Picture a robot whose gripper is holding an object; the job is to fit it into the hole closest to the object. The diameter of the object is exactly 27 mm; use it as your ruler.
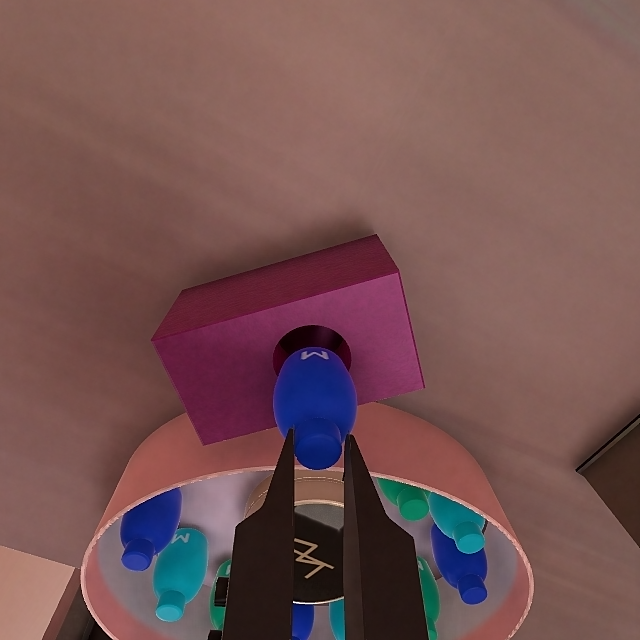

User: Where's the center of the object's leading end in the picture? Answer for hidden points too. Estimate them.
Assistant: [313, 374]
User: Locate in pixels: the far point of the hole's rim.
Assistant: [314, 393]
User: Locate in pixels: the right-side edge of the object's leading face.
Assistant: [346, 372]
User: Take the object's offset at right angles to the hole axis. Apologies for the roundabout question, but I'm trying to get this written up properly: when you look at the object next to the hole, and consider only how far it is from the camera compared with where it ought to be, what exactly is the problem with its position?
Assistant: It's too far from the camera
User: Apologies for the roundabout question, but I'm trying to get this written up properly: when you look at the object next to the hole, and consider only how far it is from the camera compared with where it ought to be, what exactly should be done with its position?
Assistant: Move it closer to the camera
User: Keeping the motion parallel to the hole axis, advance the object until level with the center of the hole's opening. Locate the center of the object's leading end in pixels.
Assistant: [313, 372]
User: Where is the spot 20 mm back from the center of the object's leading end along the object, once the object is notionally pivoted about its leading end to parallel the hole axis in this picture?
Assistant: [315, 407]
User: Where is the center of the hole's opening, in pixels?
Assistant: [312, 360]
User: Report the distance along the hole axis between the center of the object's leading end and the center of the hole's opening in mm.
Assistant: 1 mm
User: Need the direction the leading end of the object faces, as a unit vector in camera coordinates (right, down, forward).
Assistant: [-0.05, -0.42, 0.90]
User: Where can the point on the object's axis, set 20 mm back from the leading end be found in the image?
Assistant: [315, 407]
